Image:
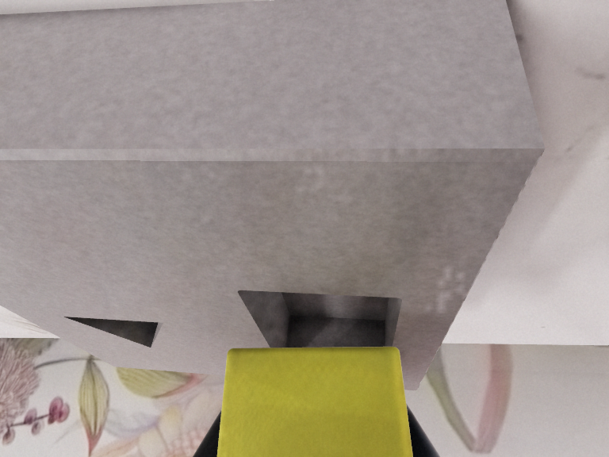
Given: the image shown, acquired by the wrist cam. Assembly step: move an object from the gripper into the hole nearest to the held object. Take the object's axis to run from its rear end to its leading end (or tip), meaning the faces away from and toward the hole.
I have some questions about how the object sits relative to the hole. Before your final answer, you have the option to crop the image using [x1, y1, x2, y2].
[140, 77, 520, 457]
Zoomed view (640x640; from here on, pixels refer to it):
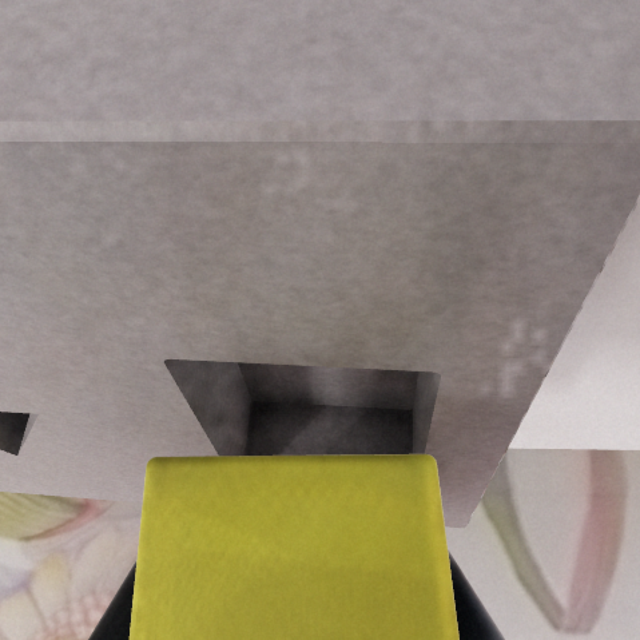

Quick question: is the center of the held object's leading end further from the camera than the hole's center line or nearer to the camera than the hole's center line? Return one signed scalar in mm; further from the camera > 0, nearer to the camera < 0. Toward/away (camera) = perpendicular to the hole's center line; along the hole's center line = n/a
-0.1

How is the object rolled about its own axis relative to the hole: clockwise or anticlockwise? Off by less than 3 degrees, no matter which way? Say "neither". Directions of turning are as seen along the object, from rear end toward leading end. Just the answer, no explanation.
Clockwise

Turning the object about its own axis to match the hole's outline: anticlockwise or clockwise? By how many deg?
Anticlockwise, 5 degrees
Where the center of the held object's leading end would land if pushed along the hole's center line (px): [297, 446]
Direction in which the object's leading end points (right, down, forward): [0.00, -0.83, 0.55]
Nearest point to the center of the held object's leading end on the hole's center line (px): [309, 523]
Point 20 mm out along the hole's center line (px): [303, 602]

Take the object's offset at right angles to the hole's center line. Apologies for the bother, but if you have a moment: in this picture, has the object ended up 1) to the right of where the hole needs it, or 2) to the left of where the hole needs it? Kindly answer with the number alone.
2
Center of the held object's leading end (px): [291, 521]

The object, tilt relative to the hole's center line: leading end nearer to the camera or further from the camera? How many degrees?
Further, 2 degrees

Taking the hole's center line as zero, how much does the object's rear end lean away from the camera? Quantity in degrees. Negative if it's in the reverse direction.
-2

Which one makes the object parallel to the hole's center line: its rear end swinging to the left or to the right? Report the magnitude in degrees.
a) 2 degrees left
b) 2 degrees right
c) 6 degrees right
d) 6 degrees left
d

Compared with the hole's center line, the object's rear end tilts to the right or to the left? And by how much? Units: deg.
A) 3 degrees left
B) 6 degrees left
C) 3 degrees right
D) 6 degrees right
D
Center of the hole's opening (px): [314, 448]
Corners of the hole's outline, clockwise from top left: [161, 358], [441, 372], [413, 505], [240, 492]
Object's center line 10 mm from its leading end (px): [292, 603]
